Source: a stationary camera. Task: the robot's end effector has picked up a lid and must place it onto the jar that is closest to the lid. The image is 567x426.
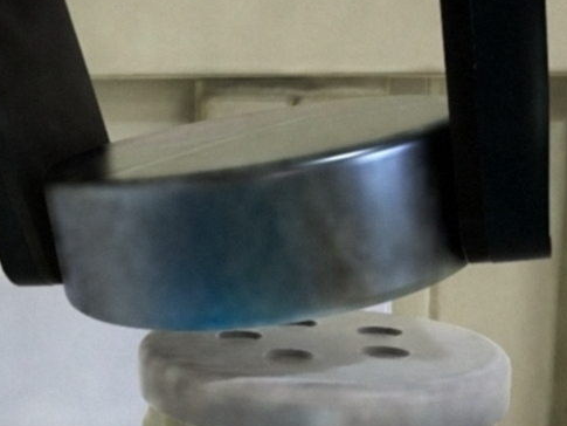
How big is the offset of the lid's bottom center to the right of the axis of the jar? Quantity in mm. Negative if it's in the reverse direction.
-5.4
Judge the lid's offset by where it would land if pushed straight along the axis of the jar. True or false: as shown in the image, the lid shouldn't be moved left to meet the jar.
True
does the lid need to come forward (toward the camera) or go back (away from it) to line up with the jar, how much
forward, 1.6 mm
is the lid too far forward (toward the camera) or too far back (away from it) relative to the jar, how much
too far back, 1.6 mm
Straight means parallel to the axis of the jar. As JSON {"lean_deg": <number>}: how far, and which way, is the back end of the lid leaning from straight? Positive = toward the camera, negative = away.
{"lean_deg": 8.0}
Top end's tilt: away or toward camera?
toward
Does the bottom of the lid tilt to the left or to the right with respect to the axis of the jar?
right
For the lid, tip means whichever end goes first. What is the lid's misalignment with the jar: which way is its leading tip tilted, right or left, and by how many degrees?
Right, 8.2 degrees
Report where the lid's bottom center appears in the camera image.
(266, 260)
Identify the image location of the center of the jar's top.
(316, 338)
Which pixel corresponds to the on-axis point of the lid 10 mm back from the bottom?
(253, 170)
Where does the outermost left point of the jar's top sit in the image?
(139, 333)
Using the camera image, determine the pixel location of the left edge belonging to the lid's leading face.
(72, 284)
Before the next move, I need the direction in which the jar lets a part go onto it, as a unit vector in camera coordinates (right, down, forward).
[0.01, 0.99, 0.14]
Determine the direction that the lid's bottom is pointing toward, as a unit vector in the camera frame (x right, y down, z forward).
[0.18, 0.95, 0.24]
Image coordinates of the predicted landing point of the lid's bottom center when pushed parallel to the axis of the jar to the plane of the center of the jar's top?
(265, 333)
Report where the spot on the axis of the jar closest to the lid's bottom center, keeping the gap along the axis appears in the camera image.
(317, 262)
